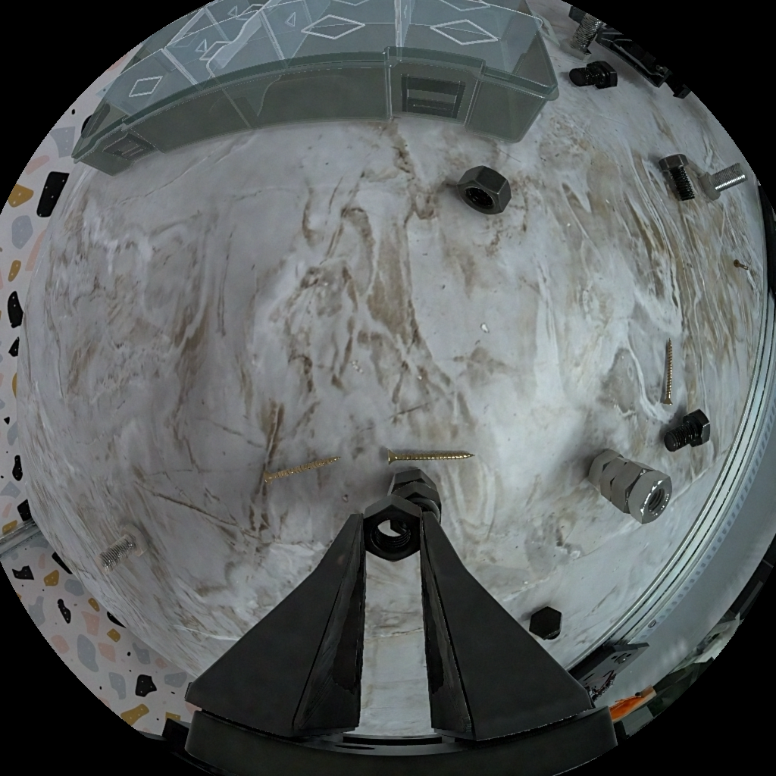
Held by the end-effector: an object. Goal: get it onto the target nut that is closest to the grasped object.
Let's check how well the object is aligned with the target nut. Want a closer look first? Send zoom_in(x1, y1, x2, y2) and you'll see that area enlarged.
zoom_in(330, 430, 480, 580)
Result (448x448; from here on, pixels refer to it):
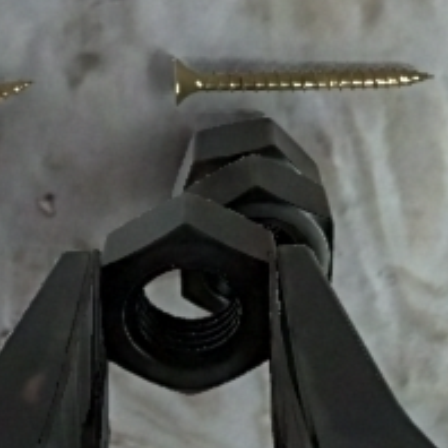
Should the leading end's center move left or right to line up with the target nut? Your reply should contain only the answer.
right
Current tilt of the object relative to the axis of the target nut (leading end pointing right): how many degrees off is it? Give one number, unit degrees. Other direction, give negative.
0
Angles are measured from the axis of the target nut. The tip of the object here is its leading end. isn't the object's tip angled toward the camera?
no
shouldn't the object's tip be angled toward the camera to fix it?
yes
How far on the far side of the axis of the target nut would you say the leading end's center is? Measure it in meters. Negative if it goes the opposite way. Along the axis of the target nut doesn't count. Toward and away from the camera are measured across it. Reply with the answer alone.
-0.0027
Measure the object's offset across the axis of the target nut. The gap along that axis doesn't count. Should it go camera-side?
No.
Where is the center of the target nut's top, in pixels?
(256, 265)
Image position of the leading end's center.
(190, 273)
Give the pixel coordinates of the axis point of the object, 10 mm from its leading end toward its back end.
(188, 310)
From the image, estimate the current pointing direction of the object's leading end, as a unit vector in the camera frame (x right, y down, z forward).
[0.04, -0.01, 1.00]
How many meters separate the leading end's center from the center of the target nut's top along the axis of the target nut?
0.0058 m
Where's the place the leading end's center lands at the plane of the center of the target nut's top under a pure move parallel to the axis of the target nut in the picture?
(191, 250)
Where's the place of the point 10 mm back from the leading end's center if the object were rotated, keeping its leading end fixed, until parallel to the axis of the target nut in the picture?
(188, 318)
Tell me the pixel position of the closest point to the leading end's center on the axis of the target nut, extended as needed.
(258, 288)
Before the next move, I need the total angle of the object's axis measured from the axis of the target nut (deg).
7
